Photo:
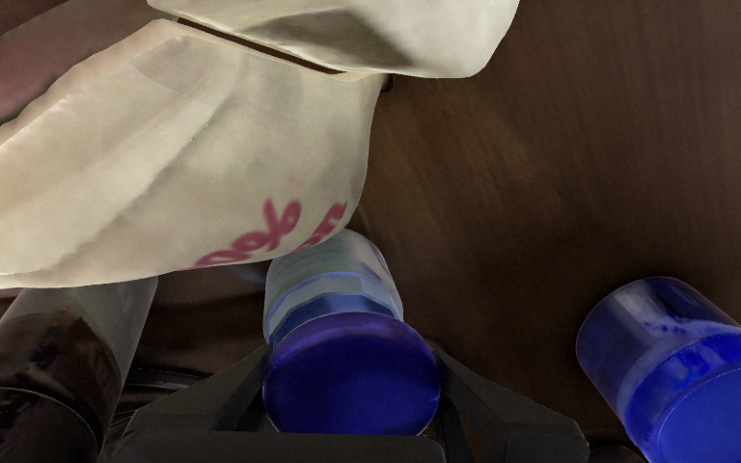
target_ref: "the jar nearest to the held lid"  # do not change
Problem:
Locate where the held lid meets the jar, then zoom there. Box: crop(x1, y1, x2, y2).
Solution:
crop(210, 200, 470, 460)
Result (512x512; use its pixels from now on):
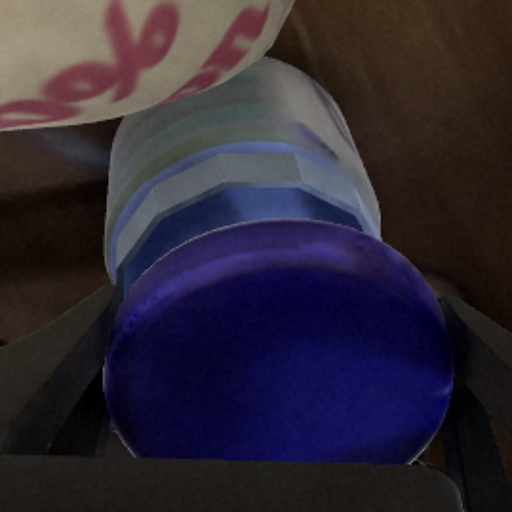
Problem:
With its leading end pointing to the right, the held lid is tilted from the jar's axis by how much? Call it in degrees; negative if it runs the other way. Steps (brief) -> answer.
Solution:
Leading end at (281, 344)
10 mm back along its center line: (282, 384)
If it were straight, that would be at (289, 384)
The difference has a component of 6.5 px to the left
At about 5.86 px/mm, that's 6.5 / 5.86 = 1.1 mm
Its tail end leans asin(1.1 / 10) = 6° that way, so its leading end points to the right
Answer: 6
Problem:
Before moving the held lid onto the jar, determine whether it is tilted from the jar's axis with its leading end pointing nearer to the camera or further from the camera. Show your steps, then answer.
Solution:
If it were straight, the held lid would be seen about 43° from end-on
It's seen about 41° from end-on
Its tail end leans 43 - 41 = 2° nearer to the camera, so its leading end points further from the camera
Answer: Further
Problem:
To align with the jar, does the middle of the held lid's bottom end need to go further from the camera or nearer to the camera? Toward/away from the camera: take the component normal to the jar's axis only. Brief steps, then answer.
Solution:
Leading end at (281, 344), jar at (253, 294)
Gap along the axis ≈ 16.4 mm
Pushed straight on, it lands at (271, 286)
Its miss has a component of 4.4 px nearer to the camera
Scale that way ≈ 4.04 px/mm
Offset = 4.4 / 4.04 = 1.1 mm
Answer: Further
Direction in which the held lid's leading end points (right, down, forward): [-0.04, -0.44, 0.89]
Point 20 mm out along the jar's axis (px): (265, 367)
